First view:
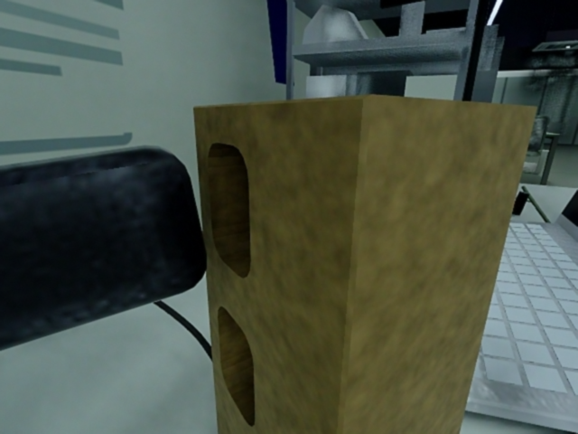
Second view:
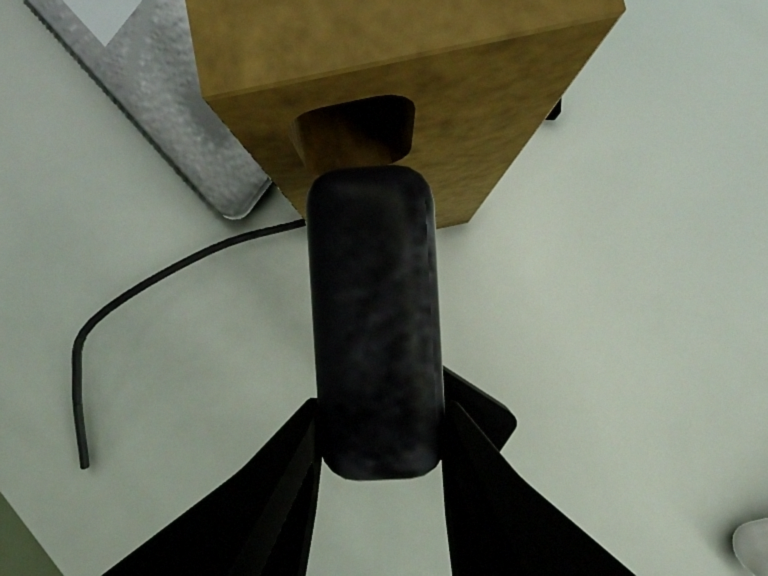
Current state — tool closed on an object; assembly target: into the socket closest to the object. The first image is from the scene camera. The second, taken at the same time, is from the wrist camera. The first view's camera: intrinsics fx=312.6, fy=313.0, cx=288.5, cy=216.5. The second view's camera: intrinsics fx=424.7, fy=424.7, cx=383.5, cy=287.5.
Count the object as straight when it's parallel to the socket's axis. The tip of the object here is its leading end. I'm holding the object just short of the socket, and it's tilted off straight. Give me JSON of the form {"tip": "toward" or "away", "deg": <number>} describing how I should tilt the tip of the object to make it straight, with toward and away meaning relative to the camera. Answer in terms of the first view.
{"tip": "away", "deg": 10}
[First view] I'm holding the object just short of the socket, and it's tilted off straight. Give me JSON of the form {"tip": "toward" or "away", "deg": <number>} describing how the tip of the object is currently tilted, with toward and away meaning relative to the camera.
{"tip": "toward", "deg": 10}
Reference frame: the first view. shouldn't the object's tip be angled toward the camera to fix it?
no
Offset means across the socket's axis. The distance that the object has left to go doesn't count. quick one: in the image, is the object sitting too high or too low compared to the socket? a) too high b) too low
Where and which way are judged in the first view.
a
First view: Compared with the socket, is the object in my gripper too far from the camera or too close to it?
It's too close to the camera.
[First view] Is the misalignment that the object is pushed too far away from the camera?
No
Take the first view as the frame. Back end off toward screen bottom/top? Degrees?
Toward screen bottom, 4°
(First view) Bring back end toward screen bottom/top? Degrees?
Toward screen top, 4°
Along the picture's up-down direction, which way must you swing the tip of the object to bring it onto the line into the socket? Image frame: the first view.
Downward
